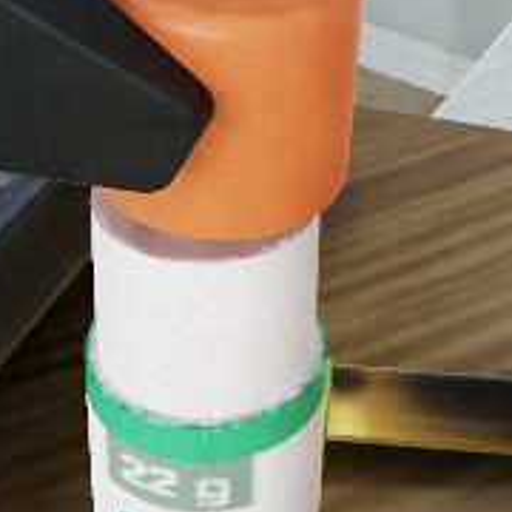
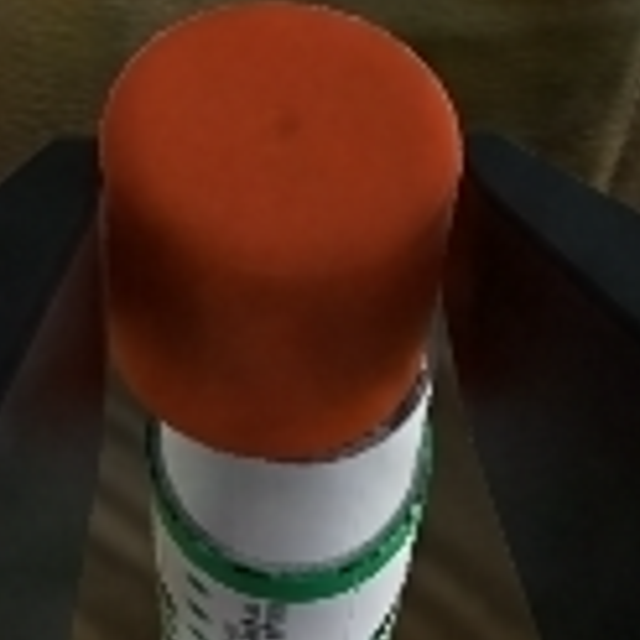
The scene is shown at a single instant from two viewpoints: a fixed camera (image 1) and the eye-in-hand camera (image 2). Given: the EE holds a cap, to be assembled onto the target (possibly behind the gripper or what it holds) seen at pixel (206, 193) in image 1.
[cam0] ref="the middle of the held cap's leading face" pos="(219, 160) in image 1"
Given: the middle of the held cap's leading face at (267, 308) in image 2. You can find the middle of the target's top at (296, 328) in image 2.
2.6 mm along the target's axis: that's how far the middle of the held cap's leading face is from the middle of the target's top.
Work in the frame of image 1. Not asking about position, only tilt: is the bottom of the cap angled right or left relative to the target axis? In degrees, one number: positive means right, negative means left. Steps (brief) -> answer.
Bottom at (219, 160)
10 mm back along its center line: (223, 76)
If it were straight, that would be at (219, 73)
The difference has a component of 4.3 px right
At about 10.35 px/mm, that's 4.3 / 10.35 = 0.4 mm
Its top leans asin(0.4 / 10) = 2° that way, so its bottom points left
So: -2

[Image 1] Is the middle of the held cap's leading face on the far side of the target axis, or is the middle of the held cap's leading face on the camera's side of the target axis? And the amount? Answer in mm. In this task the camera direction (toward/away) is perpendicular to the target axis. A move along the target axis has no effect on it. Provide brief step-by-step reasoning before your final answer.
Image 1: bottom at (219, 160), target at (206, 193)
Image 2: bottom at (267, 308), target at (296, 328)
Let g be the gap along the axis, d the offset away from image 1's camera, and s the offset to the right in image 1
s ≈ 1.3 mm
In image 1 it looks 3.3 mm out along the axis: 0.82 g + 0.57 d = 3.3
In image 2 it looks -2.5 mm across the axis (right is positive): -0.85 d - 0.53 s = -2.5
Solving: g = 2.5 mm, d = 2.1 mm
So: Far side, 2.1 mm

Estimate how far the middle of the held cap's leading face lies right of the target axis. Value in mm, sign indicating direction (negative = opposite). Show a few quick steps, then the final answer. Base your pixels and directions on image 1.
Bottom at (219, 160), target at (206, 193)
Gap along the axis ≈ 2.6 mm
Pushed straight on, it lands at (219, 181)
Its miss has a component of 13.1 px right
Scale that way ≈ 9.96 px/mm
Offset = 13.1 / 9.96 = 1.3 mm
So: 1.3

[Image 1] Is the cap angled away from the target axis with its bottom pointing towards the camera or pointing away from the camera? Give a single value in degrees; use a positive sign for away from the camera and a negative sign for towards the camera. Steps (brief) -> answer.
Bottom at (219, 160)
10 mm back along its center line: (223, 76)
If it were straight, that would be at (219, 73)
The difference has a component of 2.1 px towards the camera
At about 5.13 px/mm, that's 2.1 / 5.13 = 0.4 mm
Its top leans asin(0.4 / 10) = 2° that way, so its bottom points away from the camera
So: 2
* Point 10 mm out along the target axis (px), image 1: (205, 107)
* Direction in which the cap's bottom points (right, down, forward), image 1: [-0.08, 0.85, 0.52]
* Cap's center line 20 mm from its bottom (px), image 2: (279, 151)
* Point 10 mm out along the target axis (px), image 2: (301, 262)
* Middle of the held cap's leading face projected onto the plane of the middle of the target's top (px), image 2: (266, 324)
